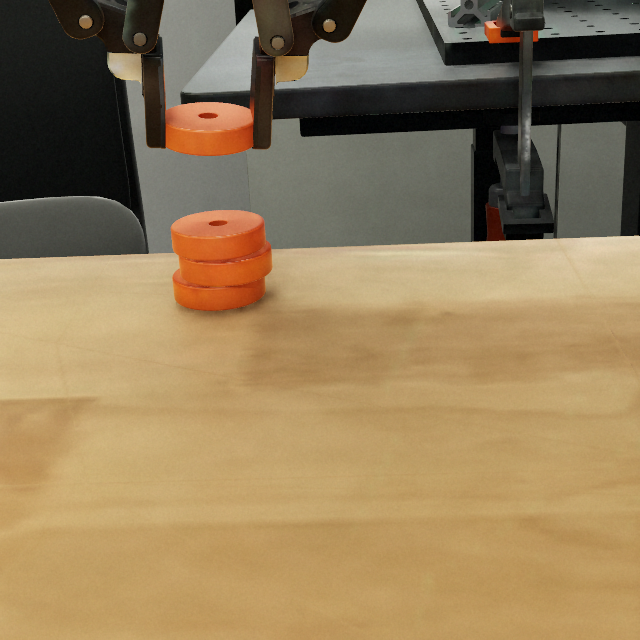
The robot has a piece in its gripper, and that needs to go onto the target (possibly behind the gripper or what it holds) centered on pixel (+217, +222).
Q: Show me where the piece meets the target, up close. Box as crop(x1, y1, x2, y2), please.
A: crop(140, 80, 350, 290)
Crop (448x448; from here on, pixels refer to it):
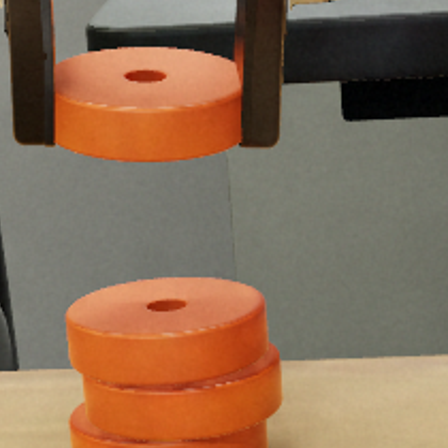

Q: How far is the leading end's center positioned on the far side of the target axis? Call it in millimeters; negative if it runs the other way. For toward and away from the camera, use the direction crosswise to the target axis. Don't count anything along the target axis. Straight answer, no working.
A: +0.4

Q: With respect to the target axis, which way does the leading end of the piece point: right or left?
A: Left

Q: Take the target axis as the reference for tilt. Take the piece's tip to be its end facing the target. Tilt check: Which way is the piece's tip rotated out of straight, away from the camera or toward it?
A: The tip is rotated 6.3° away from the camera.

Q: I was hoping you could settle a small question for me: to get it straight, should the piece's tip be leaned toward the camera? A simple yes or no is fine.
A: Yes

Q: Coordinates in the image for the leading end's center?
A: (148, 131)

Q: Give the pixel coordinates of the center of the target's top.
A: (165, 304)

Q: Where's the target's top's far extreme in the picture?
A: (162, 276)

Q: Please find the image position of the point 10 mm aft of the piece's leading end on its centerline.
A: (147, 77)

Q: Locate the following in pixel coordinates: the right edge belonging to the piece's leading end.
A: (251, 130)

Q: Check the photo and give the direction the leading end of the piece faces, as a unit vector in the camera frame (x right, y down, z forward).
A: [-0.03, 0.88, 0.47]

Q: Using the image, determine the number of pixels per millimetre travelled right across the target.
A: 5.4

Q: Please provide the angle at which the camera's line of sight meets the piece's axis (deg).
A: 71.5 degrees

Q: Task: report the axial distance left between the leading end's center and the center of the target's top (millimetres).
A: 32.2 mm

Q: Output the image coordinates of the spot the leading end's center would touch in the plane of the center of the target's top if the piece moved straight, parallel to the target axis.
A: (163, 303)

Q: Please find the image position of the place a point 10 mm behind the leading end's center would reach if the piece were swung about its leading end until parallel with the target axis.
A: (143, 75)
